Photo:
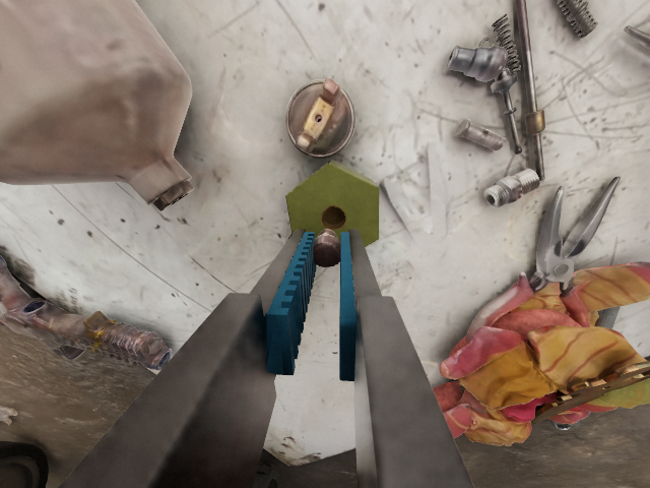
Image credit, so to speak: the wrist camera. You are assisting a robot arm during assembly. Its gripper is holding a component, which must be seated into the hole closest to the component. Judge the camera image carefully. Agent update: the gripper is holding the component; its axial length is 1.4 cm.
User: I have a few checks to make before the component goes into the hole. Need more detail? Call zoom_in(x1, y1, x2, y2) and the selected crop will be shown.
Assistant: zoom_in(290, 170, 400, 280)
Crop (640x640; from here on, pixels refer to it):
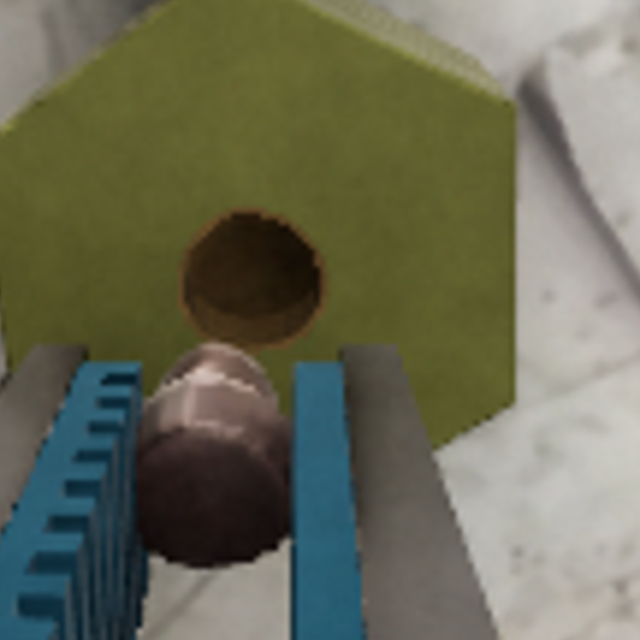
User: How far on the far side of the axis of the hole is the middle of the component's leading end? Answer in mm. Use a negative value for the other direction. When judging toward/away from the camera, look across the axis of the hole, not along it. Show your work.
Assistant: Leading end at x=217, y=386, hole at x=251, y=282
Gap along the axis ≈ 29.9 mm
Pushed straight in, it lands at x=235, y=264
Its miss has a component of 16.5 px toward the camera
Scale that way ≈ 10.46 px/mm
Offset = 16.5 / 10.46 = 1.6 mm
Answer: -1.6
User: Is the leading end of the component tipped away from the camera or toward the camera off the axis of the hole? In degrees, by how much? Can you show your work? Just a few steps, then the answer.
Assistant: Leading end at x=217, y=386
10 mm back along its center line: x=210, y=465
If it were straight, that would be at x=209, y=445
The difference has a component of 21.1 px away from the camera
At about 14.07 px/mm, that's 21.1 / 14.07 = 1.5 mm
Its tail end leans asin(1.5 / 10) = 9° that way, so its leading end points toward the camera
Answer: toward, 9°
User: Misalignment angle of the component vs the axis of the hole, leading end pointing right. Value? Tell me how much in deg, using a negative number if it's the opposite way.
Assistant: -1
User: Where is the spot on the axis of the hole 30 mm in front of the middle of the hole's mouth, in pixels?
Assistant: x=238, y=410
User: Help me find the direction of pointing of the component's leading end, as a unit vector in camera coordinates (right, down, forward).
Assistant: [0.06, -0.54, 0.84]
